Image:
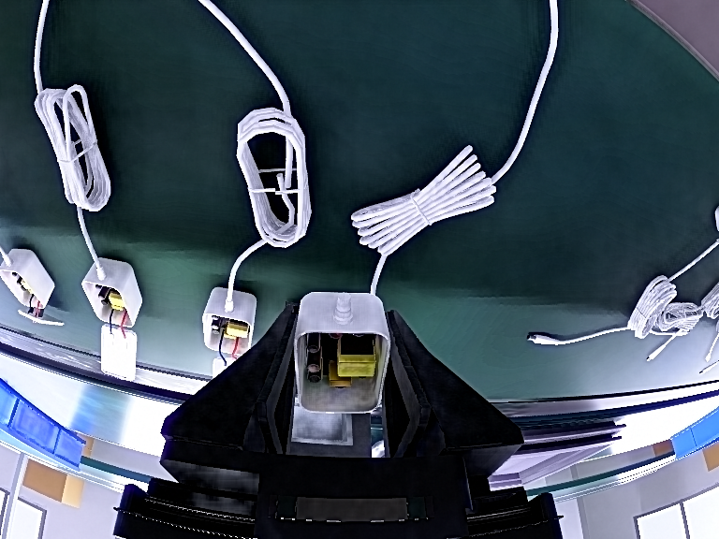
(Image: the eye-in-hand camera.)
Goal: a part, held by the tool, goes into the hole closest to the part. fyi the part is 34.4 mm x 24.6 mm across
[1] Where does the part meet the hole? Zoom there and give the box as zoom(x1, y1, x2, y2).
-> zoom(160, 200, 460, 500)
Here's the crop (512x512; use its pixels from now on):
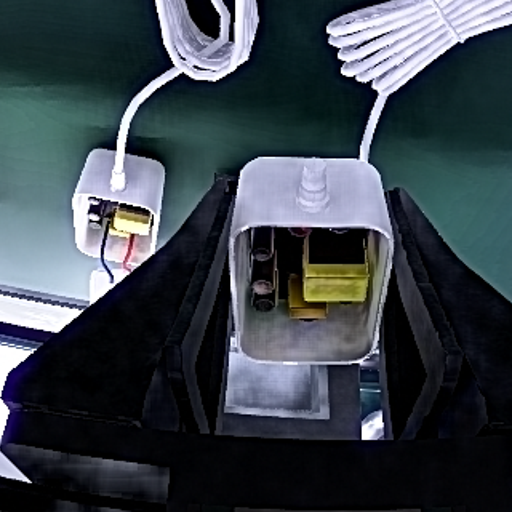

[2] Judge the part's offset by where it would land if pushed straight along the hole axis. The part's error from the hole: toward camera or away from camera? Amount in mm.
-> Toward camera, 3.8 mm.

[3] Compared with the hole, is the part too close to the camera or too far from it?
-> Too close

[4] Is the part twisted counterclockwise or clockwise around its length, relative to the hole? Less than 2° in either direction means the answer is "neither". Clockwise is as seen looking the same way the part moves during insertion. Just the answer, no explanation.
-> neither

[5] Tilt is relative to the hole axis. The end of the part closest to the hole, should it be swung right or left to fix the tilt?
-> It should be swung left.

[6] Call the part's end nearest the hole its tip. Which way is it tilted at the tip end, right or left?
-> right

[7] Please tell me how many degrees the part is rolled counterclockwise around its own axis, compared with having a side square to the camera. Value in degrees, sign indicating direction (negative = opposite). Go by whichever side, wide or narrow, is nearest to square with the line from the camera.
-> 3.1

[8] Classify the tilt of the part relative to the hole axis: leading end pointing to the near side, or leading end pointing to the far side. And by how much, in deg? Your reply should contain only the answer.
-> 10.7° to the near side

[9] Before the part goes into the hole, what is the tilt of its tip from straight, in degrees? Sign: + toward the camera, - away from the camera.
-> +10.7°

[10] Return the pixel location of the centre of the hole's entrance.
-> (268, 374)

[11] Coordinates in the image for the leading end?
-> (304, 327)

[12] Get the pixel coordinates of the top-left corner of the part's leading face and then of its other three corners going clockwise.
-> (253, 292), (355, 294), (362, 364), (249, 363)

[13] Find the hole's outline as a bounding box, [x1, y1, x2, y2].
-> [214, 335, 319, 412]

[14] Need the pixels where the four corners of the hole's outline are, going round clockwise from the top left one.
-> (219, 335), (319, 344), (319, 412), (214, 404)

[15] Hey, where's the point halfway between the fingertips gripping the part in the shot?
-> (310, 200)

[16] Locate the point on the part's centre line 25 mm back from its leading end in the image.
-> (308, 263)

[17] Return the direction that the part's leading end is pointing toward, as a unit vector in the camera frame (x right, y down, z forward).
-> [-0.07, 0.84, 0.53]

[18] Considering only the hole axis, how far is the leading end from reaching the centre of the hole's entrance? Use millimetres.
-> 53.0 mm

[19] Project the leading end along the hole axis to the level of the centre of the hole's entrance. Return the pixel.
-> (277, 388)

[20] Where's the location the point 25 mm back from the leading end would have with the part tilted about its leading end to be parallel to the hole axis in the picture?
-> (323, 284)
